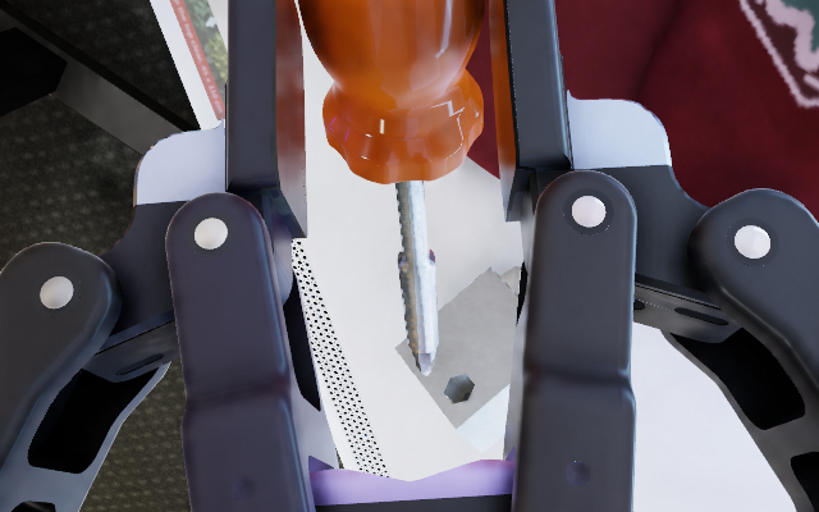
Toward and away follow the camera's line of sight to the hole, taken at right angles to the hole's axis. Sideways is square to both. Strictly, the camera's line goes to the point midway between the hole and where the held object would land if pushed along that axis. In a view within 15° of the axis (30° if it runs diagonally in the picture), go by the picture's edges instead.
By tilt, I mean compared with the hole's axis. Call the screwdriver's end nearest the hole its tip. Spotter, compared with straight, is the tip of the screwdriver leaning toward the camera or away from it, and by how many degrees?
Away from the camera, 12°
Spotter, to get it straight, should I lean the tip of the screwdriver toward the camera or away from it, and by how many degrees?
Toward the camera, 12°
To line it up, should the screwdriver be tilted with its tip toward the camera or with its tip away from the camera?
Tilt it 12° with its tip toward the camera.
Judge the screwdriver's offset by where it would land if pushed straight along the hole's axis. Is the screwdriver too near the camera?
No
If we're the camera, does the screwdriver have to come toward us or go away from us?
toward us
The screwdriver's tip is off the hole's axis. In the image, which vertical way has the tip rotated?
Down
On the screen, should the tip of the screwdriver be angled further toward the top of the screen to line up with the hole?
Yes
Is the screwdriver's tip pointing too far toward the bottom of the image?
Yes
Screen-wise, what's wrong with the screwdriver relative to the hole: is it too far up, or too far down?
It's too far down on the screen.
